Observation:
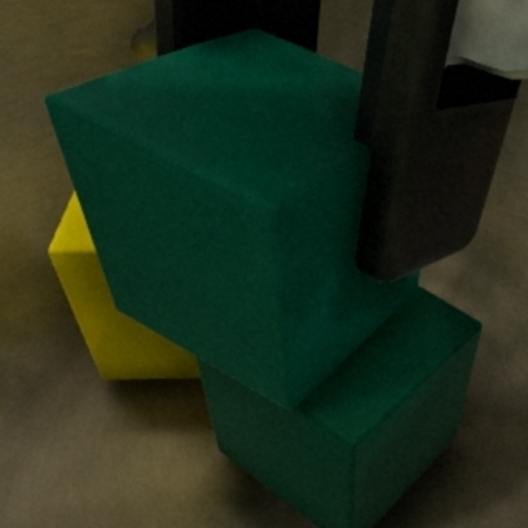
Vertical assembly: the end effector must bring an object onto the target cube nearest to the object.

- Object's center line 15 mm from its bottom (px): [269, 210]
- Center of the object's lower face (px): [277, 299]
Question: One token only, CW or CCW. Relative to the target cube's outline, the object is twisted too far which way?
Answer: CCW
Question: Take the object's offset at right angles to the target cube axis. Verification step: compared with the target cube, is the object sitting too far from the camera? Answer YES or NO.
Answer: YES
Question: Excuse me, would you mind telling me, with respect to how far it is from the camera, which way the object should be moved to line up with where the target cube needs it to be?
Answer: Nearer the camera
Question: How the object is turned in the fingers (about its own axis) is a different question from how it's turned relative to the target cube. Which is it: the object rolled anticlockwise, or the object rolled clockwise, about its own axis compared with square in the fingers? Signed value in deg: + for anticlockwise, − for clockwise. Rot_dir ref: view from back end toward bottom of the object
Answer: 7
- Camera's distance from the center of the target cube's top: 9.1 cm
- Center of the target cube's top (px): [343, 325]
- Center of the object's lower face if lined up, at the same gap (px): [343, 321]
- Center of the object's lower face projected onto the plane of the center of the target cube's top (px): [277, 302]
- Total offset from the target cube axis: 10.2 mm
